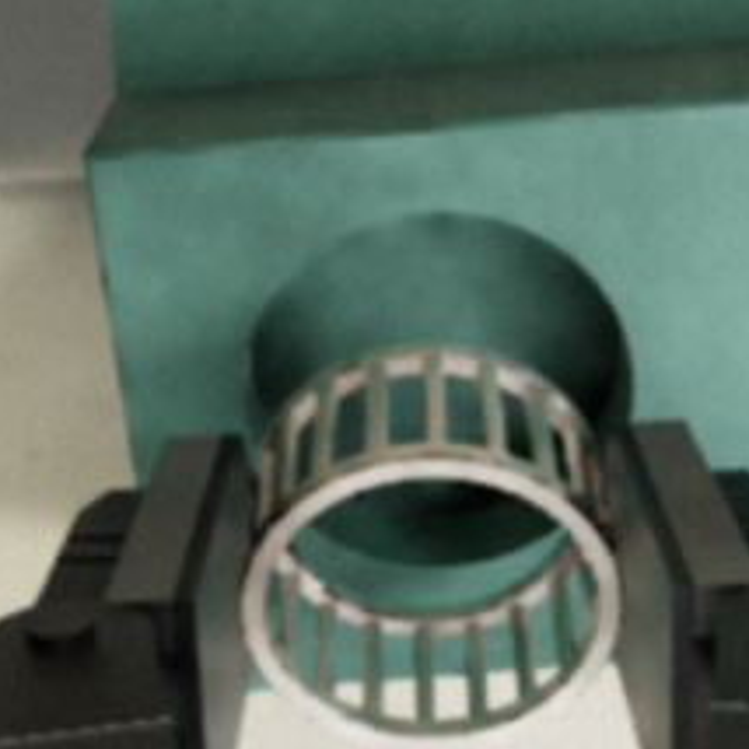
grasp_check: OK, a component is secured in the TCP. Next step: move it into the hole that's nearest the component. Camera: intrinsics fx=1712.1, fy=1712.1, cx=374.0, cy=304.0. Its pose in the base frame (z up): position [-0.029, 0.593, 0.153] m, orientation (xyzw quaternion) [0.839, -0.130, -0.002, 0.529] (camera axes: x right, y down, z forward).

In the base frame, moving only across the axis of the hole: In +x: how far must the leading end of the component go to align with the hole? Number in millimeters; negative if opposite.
2.8
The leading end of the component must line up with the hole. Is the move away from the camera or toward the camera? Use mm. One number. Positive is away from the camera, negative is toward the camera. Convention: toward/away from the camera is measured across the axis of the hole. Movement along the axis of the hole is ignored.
-6.1
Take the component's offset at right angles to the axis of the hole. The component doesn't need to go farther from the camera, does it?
No, it doesn't.
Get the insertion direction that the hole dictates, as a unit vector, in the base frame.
[-0.05, -0.67, -0.74]
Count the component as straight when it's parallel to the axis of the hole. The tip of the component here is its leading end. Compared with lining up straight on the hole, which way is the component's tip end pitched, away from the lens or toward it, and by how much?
Toward the lens, 8°
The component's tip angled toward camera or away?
toward
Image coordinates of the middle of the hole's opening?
[437, 396]
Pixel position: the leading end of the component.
[426, 488]
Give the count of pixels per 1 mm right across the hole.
10.2
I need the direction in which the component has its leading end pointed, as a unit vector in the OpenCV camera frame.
[0.00, -0.51, 0.86]
